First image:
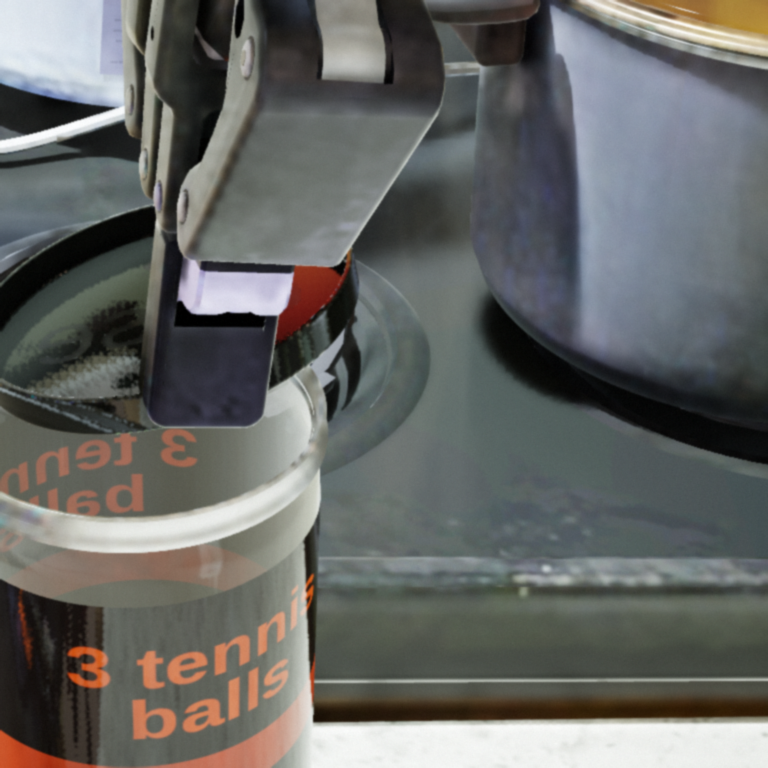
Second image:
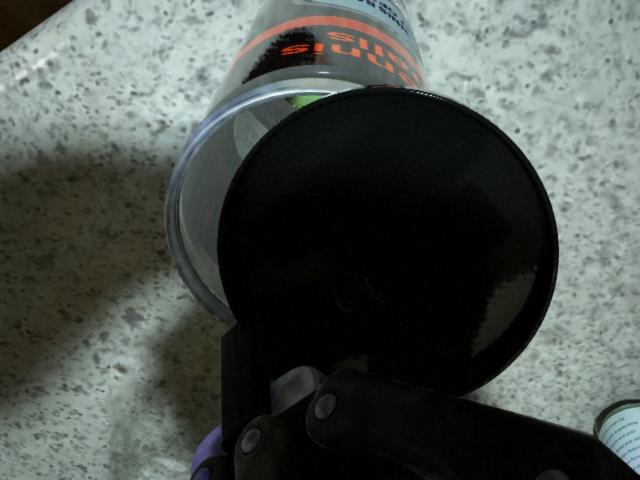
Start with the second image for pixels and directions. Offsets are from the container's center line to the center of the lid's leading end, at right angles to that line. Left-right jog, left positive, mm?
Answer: 16.9 mm
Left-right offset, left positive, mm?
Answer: -16.9 mm
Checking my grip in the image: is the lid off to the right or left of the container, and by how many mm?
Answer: Right, 16.9 mm
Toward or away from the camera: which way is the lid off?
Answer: Toward the camera
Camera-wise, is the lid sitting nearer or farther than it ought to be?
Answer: nearer
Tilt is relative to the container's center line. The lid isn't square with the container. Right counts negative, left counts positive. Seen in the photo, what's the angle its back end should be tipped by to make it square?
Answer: -6°
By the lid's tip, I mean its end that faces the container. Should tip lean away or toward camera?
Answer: toward
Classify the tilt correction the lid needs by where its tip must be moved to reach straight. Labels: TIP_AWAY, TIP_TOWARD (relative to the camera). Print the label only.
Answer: TIP_TOWARD
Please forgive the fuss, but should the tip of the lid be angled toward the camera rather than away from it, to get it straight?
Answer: Yes
